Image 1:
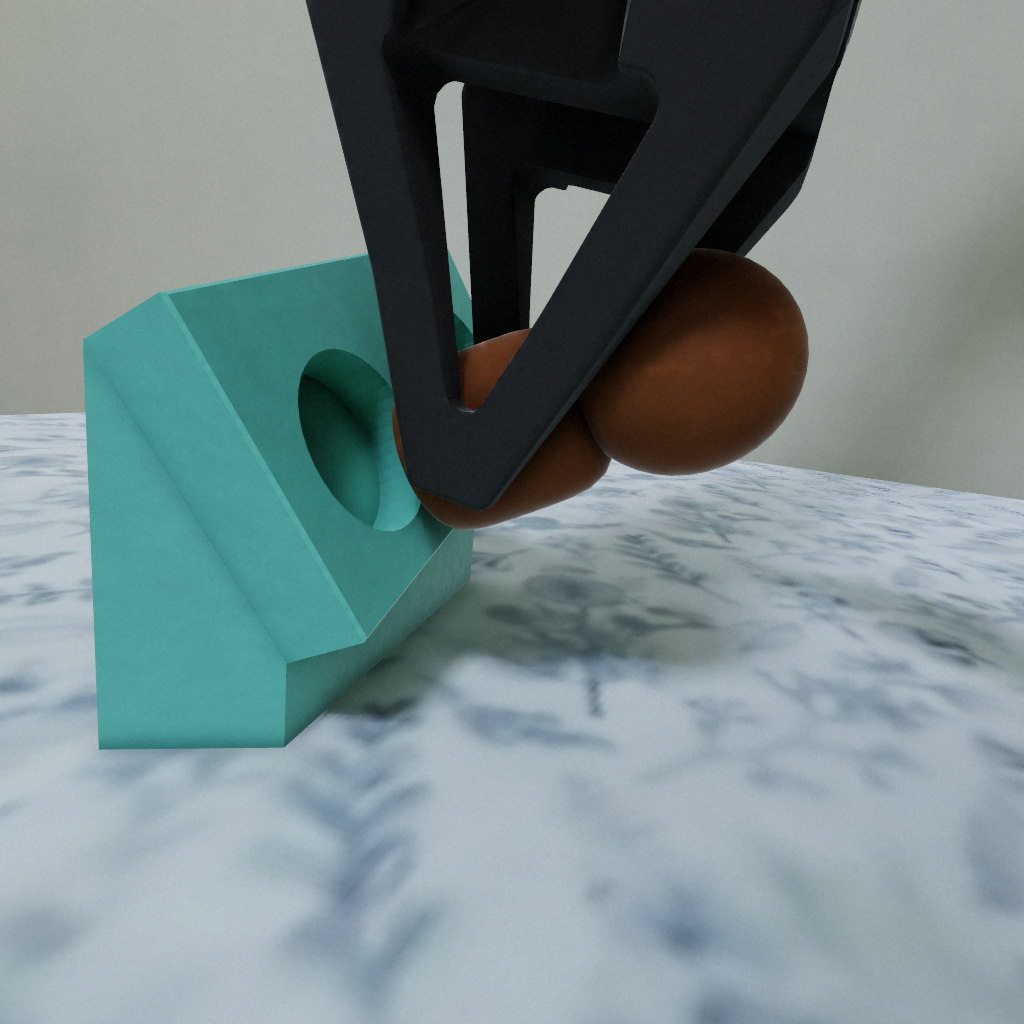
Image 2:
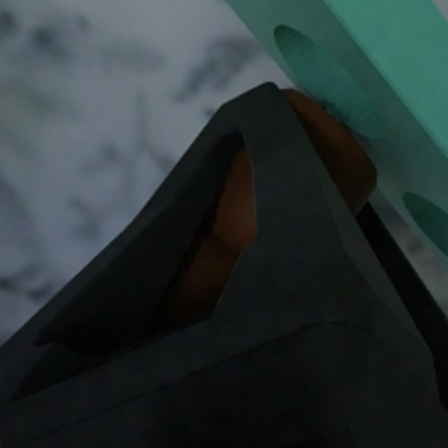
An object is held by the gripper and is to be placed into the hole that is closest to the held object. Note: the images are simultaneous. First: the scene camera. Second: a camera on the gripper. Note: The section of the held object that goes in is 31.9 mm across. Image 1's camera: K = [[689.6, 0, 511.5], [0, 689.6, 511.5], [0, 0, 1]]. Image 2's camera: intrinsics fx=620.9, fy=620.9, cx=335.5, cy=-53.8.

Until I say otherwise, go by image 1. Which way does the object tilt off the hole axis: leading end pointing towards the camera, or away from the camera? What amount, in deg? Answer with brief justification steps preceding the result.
Leading end at [435, 454]
50 mm back along its center line: [696, 361]
If it were straight, that would be at [693, 355]
The difference has a component of 1.5 px away from the camera
At about 0.71 px/mm, that's 1.5 / 0.71 = 2.1 mm
Its tail end leans asin(2.1 / 50) = 2° that way, so its leading end points towards the camera
Answer: 2° towards

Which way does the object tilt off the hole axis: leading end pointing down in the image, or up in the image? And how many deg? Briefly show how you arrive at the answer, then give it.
Leading end at [435, 454]
50 mm back along its center line: [696, 361]
If it were straight, that would be at [693, 355]
The difference has a component of 7.3 px down in the image
At about 6.23 px/mm, that's 7.3 / 6.23 = 1.2 mm
Its tail end leans asin(1.2 / 50) = 1° that way, so its leading end points up in the image
Answer: 1° up

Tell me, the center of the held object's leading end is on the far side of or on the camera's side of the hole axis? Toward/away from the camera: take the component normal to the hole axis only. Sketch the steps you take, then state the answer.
Image 1: leading end at [435, 454], hole at [367, 439]
Image 2: leading end at [331, 131], hole at [326, 82]
Let g be the gap along the axis, d the offset away from image 1's camera, and s the offset downward in image 1
s ≈ 6.9 mm
In image 1 it looks 10.4 mm out along the axis: 0.84 g + 0.54 d - 0.02 s = 10.4
In image 2 it looks 8.8 mm across the axis (right is positive): 0.89 d - 0.46 s = 8.8
Solving: g = 3.9 mm, d = 13.5 mm
Answer: Far side
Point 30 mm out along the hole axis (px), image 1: [520, 376]
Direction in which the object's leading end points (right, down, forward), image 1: [-0.89, 0.27, 0.36]
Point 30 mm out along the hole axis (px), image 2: [221, 187]
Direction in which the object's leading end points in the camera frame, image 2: [0.67, -0.64, 0.38]
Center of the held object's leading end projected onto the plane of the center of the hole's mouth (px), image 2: [342, 119]
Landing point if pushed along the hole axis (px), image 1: [418, 460]
